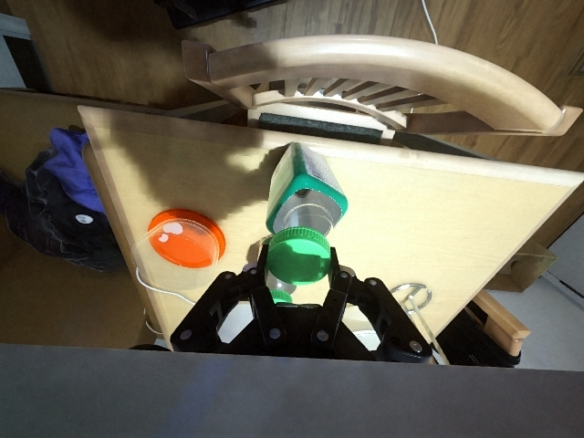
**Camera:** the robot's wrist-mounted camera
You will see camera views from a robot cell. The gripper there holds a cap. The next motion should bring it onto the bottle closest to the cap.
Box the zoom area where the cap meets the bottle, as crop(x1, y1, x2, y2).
crop(250, 150, 370, 270)
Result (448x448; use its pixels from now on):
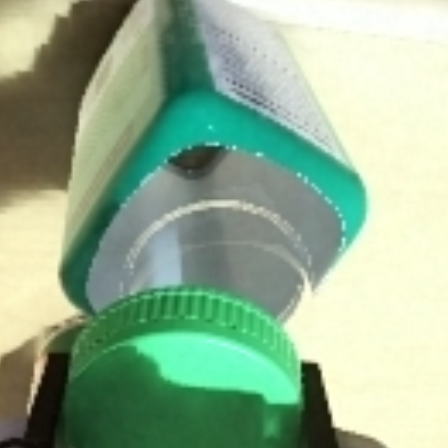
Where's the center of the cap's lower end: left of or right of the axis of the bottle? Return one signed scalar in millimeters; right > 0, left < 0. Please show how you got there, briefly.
Leading end at (184, 378), bottle at (217, 287)
Gap along the axis ≈ 36.0 mm
Pushed straight on, it lands at (177, 296)
Its miss has a component of 40.1 px left
Scale that way ≈ 3.4 px/mm
Offset = 40.1 / 3.4 = 11.8 mm
Answer: -11.8
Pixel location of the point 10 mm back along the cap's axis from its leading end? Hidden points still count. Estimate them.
(183, 406)
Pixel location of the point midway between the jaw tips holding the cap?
(183, 376)
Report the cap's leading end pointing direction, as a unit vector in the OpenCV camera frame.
[0.06, -0.56, 0.83]
